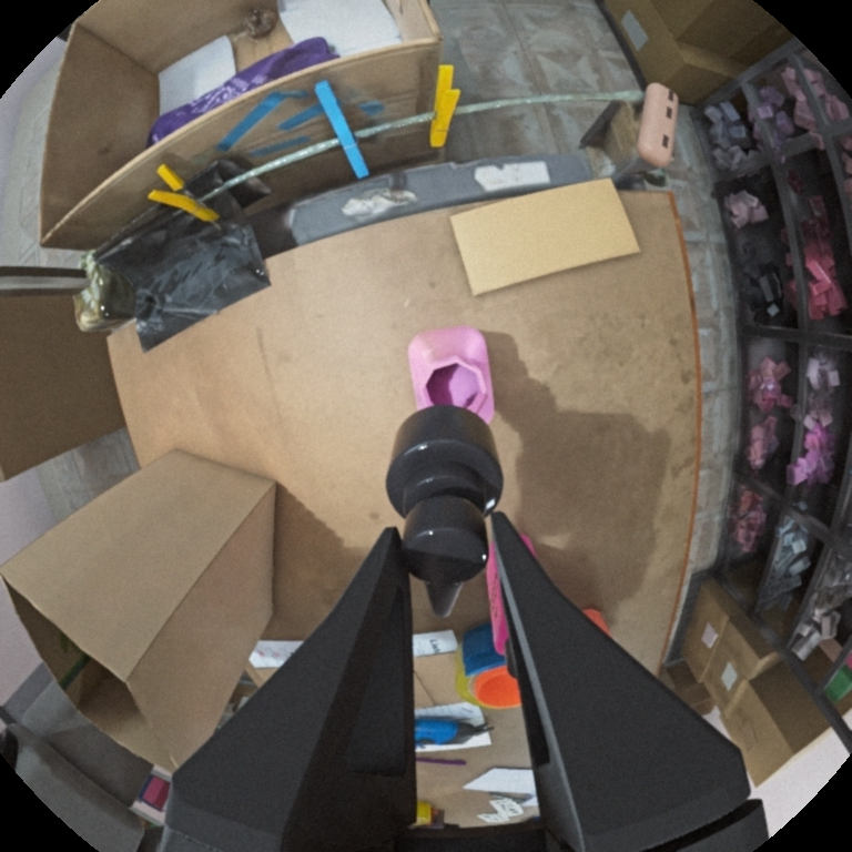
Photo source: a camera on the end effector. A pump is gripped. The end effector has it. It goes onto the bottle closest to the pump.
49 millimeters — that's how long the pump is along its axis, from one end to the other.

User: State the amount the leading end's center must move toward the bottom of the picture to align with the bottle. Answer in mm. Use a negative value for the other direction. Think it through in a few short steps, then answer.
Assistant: Leading end at (444, 451), bottle at (453, 393)
Gap along the axis ≈ 37.0 mm
Pushed straight on, it lands at (444, 423)
Its miss has a component of 30.0 px toward the bottom of the picture
Scale that way ≈ 2.25 px/mm
Offset = 30.0 / 2.25 = 13.3 mm
Answer: -13.3
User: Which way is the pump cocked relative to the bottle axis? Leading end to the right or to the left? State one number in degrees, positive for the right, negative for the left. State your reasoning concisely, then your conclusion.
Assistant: Leading end at (444, 451)
30 mm back along its center line: (444, 508)
If it were straight, that would be at (444, 488)
The difference has a component of 0.7 px to the right
At about 3.71 px/mm, that's 0.7 / 3.71 = 0.2 mm
Its back end leans asin(0.2 / 30) = 0° that way
Answer: 0
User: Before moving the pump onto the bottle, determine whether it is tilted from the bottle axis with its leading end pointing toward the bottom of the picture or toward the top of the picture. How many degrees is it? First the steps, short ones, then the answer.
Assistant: Leading end at (444, 451)
30 mm back along its center line: (444, 508)
If it were straight, that would be at (444, 488)
The difference has a component of 21.5 px toward the bottom of the picture
At about 3.29 px/mm, that's 21.5 / 3.29 = 6.5 mm
Its back end leans asin(6.5 / 30) = 13° that way, so its leading end points toward the top of the picture
Answer: Up, 13°
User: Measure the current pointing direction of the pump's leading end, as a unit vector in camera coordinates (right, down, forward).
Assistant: [0.04, -0.47, 0.88]
